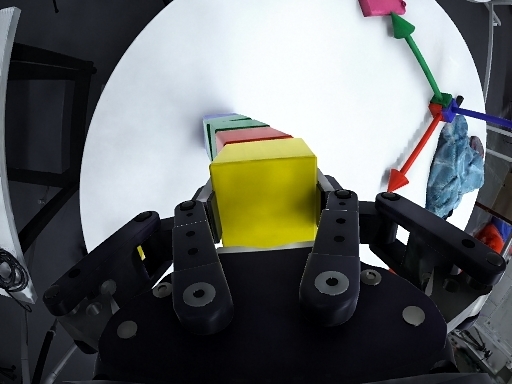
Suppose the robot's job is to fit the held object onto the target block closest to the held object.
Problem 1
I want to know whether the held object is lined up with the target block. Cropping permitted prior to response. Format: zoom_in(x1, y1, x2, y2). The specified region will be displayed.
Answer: zoom_in(190, 70, 380, 260)
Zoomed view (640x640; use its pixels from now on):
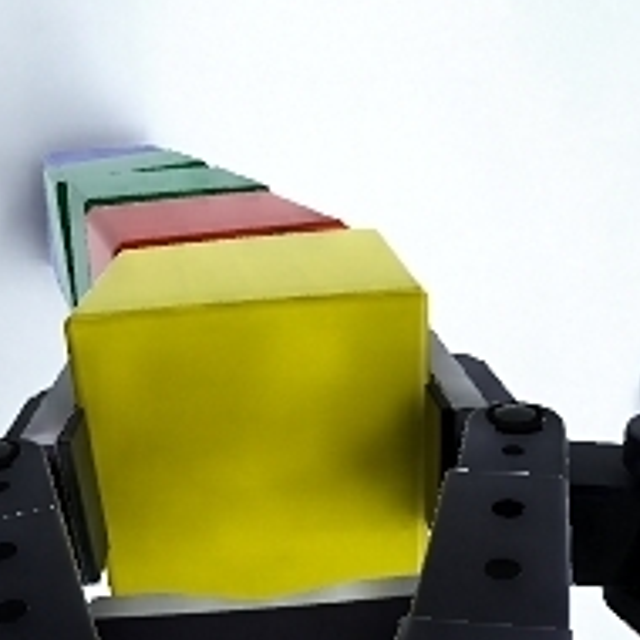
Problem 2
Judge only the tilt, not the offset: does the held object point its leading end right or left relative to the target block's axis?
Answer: right
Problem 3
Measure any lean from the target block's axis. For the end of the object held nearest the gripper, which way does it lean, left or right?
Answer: left
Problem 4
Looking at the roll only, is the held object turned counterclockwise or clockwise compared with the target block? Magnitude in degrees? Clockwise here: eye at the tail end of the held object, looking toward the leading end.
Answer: counterclockwise, 3°
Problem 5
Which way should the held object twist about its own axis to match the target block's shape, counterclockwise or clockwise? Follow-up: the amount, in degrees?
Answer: clockwise, 3°
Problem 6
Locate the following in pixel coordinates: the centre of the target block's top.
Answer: (241, 347)
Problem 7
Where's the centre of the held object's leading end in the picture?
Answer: (258, 361)
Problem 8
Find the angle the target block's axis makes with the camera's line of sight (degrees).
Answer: 25°
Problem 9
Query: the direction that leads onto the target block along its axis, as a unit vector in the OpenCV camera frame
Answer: [-0.27, -0.38, 0.88]
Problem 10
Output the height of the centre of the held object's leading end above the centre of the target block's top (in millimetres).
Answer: 9.1 mm
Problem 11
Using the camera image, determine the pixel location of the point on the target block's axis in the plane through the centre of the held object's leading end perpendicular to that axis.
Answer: (255, 362)
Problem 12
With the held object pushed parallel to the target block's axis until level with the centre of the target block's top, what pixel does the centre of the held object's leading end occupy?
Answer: (244, 346)
